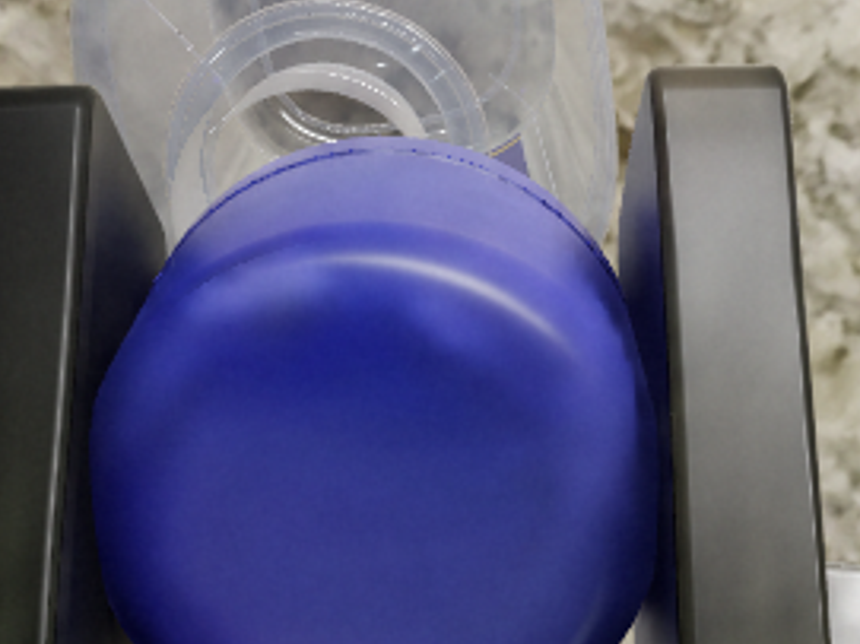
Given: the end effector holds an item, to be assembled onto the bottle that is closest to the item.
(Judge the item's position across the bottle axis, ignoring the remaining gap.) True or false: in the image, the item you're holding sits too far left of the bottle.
False

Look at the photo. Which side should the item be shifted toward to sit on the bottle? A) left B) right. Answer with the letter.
A

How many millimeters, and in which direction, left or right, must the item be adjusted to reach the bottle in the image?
8.5 mm, left
